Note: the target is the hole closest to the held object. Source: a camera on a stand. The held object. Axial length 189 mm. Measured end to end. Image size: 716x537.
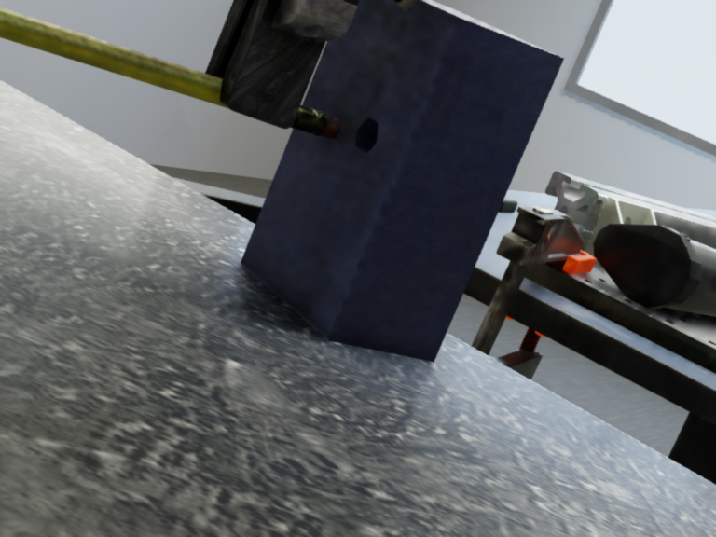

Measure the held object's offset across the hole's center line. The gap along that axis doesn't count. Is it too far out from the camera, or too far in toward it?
Too far out from the camera, 11 mm.

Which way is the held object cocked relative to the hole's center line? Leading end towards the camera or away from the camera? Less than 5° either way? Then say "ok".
ok

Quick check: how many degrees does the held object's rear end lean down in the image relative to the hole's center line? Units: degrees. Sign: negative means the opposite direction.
0

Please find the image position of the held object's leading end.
(335, 129)

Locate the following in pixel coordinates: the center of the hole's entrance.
(366, 136)

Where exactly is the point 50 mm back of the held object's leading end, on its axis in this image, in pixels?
(183, 81)

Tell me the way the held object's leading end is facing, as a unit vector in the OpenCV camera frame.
[0.79, 0.20, 0.58]

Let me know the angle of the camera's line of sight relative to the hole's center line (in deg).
55°

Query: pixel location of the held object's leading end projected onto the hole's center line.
(358, 134)

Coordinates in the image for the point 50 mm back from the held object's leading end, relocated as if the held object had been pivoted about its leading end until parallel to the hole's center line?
(183, 82)

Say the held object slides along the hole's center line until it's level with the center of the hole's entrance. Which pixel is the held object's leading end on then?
(343, 132)
